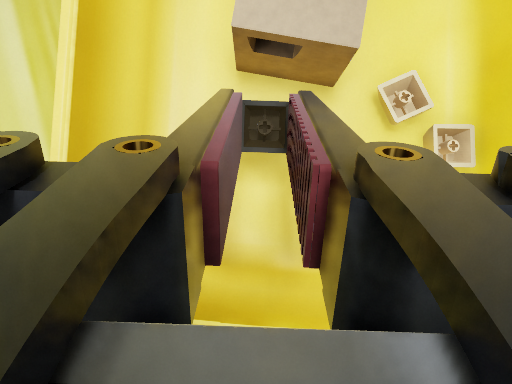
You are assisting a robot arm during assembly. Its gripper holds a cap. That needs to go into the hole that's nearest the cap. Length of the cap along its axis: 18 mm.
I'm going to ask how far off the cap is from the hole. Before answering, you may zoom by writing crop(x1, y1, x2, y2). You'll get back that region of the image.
crop(180, 10, 350, 180)
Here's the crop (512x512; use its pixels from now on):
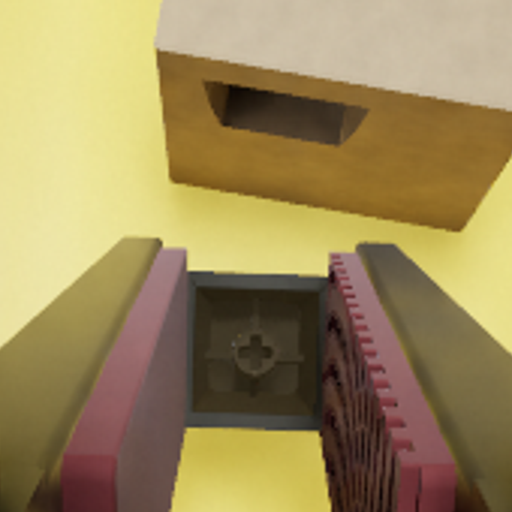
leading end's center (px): (257, 280)
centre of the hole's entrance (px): (283, 116)
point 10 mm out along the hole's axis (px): (269, 195)
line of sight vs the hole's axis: 65 deg
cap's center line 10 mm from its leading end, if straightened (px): (243, 361)
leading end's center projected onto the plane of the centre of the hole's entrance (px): (286, 114)
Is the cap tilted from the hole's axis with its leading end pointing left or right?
left
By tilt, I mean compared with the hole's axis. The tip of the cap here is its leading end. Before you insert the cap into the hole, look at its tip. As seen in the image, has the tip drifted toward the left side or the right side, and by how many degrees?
The left side, 8 degrees
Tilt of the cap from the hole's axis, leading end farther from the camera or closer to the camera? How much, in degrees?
5 deg closer
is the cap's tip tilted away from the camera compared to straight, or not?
no
